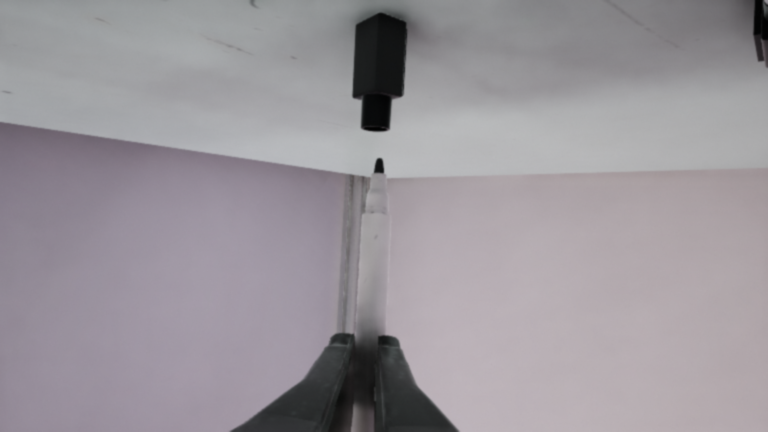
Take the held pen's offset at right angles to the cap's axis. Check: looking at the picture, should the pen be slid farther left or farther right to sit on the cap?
Farther left
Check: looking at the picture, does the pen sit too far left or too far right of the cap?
Too far right
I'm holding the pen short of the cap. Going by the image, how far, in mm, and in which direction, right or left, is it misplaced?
1.8 mm, right
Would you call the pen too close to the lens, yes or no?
No
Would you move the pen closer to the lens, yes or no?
Yes
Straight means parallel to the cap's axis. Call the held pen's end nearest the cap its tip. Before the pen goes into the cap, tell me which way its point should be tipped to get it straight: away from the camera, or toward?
Toward
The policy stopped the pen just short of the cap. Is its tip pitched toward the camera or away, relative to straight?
Its tip is pitched away from the camera.
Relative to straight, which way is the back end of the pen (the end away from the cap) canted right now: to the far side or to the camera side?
Camera side
